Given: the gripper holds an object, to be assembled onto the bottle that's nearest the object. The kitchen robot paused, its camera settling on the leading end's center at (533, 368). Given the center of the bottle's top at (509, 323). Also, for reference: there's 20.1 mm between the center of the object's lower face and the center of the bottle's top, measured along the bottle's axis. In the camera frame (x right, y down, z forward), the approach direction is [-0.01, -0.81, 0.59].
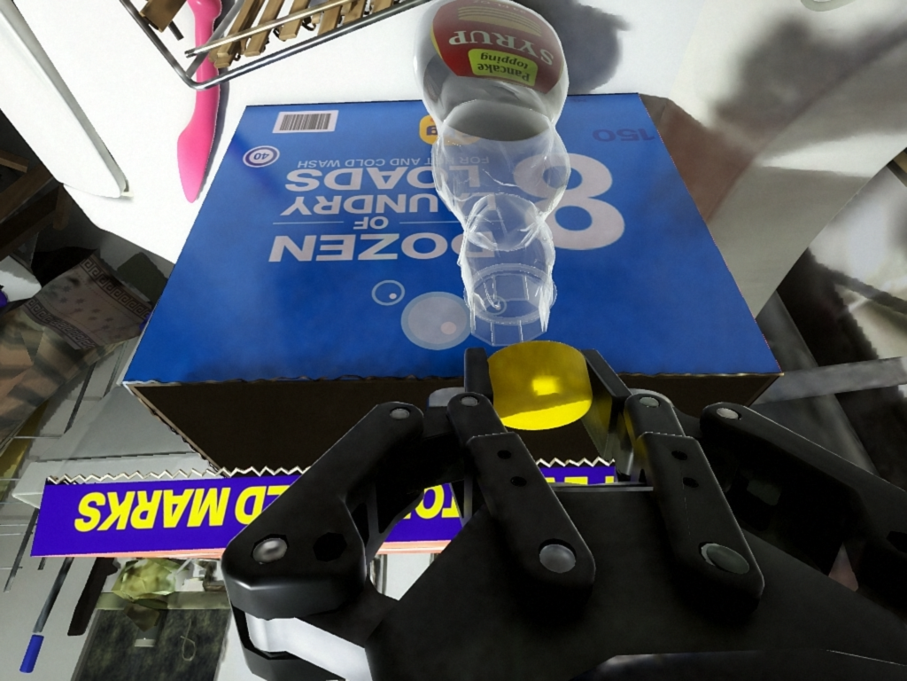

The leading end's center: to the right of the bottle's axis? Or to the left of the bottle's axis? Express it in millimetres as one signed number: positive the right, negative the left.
6.7
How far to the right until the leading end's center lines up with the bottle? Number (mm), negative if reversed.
-6.7
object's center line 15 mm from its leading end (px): (538, 407)
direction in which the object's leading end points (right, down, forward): [-0.02, -0.81, 0.58]
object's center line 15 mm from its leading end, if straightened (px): (538, 407)
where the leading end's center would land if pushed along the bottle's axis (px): (527, 322)
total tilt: 1 degree
